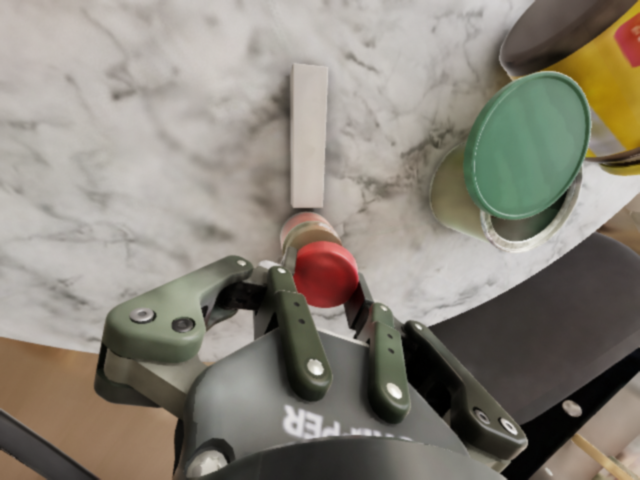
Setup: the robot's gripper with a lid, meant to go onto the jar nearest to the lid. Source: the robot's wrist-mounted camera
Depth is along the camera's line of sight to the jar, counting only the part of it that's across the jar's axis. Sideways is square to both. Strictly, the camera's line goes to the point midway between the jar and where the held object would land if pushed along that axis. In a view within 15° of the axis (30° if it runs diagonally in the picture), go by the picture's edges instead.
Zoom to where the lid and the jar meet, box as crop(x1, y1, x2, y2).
crop(260, 200, 380, 320)
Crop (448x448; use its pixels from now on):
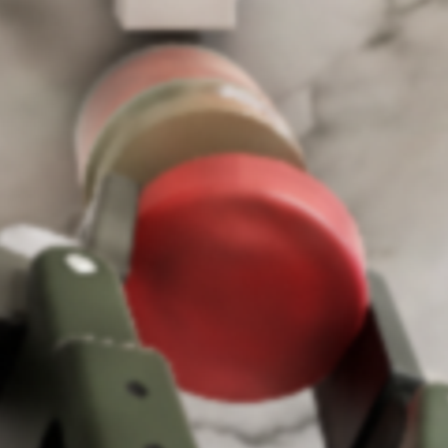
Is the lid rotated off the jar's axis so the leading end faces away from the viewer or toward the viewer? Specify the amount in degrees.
0.8 deg toward
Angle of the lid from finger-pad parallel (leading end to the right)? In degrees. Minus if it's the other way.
0.9
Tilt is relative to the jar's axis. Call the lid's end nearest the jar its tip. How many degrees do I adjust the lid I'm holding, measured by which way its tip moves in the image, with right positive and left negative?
-16.6°
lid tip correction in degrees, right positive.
-16.6
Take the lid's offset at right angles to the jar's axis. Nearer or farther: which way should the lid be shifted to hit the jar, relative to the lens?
Nearer
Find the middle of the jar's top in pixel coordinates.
(208, 216)
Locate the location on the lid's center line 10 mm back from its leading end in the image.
(238, 297)
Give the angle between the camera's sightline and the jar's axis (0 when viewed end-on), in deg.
25.4
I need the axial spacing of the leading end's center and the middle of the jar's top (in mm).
9.0
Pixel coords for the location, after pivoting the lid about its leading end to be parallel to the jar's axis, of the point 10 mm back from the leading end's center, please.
(253, 290)
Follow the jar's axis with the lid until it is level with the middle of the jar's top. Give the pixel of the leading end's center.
(228, 243)
